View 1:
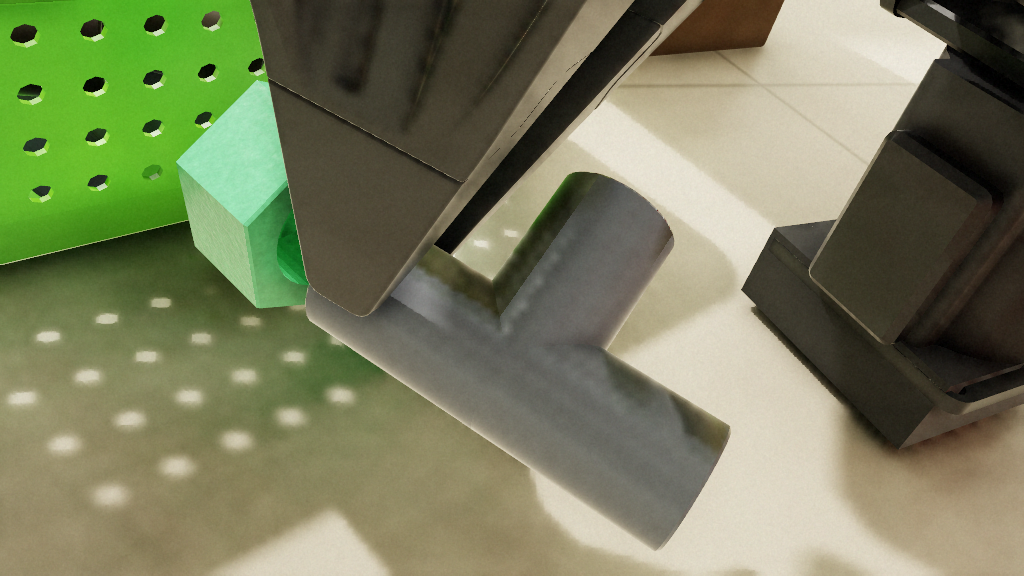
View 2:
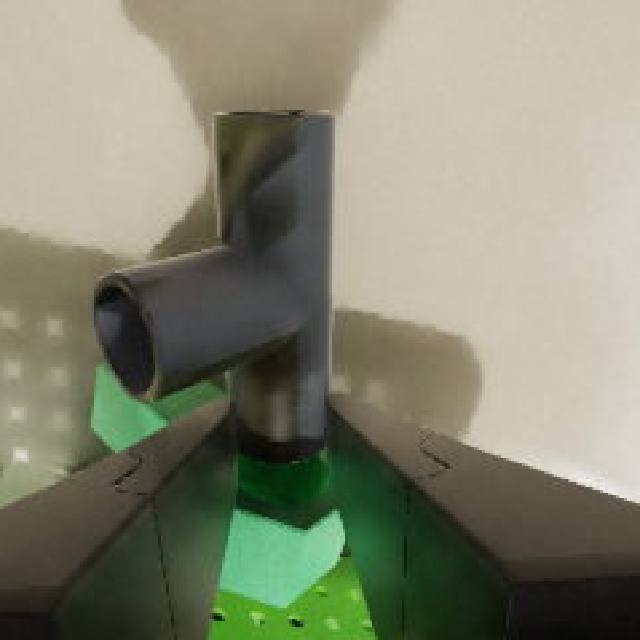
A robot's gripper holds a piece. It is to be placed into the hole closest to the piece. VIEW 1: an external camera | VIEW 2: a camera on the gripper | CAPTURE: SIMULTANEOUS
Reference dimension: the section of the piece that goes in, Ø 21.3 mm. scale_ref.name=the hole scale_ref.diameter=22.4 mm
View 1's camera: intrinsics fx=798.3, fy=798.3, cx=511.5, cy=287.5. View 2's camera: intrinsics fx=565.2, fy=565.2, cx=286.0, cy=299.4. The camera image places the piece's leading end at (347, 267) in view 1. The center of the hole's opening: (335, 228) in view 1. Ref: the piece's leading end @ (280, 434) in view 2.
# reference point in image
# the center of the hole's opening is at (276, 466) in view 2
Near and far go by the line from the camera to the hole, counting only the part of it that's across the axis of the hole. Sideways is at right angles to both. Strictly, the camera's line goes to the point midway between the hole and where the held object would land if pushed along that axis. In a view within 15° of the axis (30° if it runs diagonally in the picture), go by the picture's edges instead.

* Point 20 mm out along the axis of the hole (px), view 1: (415, 297)
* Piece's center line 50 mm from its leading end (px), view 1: (606, 433)
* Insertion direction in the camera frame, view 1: [-0.71, -0.56, 0.43]
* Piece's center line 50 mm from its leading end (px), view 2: (275, 199)
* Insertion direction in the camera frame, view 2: [-0.22, 0.91, 0.35]
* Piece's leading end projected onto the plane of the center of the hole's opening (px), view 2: (275, 452)
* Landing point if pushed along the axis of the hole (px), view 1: (330, 252)
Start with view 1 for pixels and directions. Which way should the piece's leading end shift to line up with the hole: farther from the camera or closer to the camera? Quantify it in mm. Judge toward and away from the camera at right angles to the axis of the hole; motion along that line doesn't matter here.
Closer, 3.2 mm
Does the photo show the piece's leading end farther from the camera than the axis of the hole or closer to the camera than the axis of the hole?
Farther
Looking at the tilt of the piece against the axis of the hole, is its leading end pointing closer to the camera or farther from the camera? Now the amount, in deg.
Closer, 11.0°
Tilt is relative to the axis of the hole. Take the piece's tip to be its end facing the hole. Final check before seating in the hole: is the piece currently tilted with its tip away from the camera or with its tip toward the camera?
It is tilted with its tip 11.0° toward the camera.
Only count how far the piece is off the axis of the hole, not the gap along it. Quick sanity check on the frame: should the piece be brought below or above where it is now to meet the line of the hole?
Above
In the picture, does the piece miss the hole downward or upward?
It misses downward in the picture.
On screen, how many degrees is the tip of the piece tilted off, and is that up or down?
8.1°, down
